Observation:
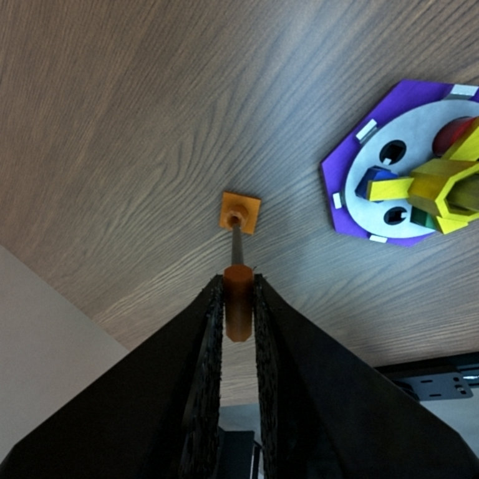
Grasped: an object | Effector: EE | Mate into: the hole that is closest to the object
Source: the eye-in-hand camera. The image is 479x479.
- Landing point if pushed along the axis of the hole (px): [239, 221]
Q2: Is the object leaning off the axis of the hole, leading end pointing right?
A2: No
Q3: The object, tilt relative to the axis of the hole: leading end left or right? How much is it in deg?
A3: 13 degrees left
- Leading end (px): [236, 226]
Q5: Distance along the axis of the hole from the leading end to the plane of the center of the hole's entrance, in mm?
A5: Hard to tell at this size: probably 0 to 19 mm. A closer look would help.
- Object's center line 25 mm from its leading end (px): [236, 234]
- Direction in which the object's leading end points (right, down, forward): [-0.02, -0.41, 0.91]
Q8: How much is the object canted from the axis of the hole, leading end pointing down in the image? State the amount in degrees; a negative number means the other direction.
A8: 3
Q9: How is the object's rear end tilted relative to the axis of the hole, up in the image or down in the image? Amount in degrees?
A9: 3 degrees up
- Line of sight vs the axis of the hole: 25 degrees
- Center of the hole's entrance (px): [233, 221]
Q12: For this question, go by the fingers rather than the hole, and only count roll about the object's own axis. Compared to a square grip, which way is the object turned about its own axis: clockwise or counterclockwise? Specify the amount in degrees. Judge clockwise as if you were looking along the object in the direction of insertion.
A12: Unclear from this view: probably between 28 degrees clockwise and 10 degrees counterclockwise. A closer look or another angle would help.
